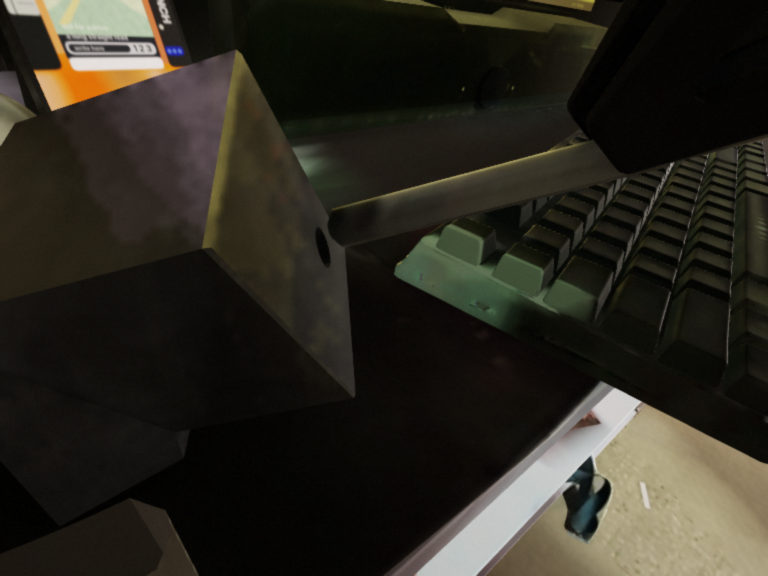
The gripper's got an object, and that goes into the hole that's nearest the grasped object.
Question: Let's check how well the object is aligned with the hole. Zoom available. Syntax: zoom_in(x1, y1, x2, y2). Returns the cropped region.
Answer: zoom_in(210, 120, 460, 370)
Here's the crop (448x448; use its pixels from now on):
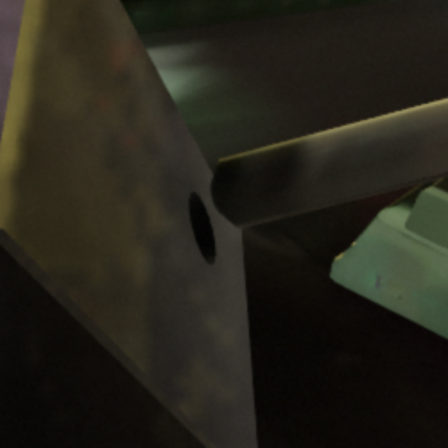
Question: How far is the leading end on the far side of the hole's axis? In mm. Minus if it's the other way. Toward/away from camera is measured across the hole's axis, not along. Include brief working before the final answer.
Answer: Leading end at x=215, y=197, hole at x=202, y=228
Gap along the axis ≈ 3.1 mm
Pushed straight in, it lands at x=192, y=203
Its miss has a component of 3.0 px towards the camera
Scale that way ≈ 2.03 px/mm
Offset = 3.0 / 2.03 = 1.5 mm
=> -1.5
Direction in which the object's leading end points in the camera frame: [-0.96, 0.22, 0.15]
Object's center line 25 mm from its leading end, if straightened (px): x=408, y=148
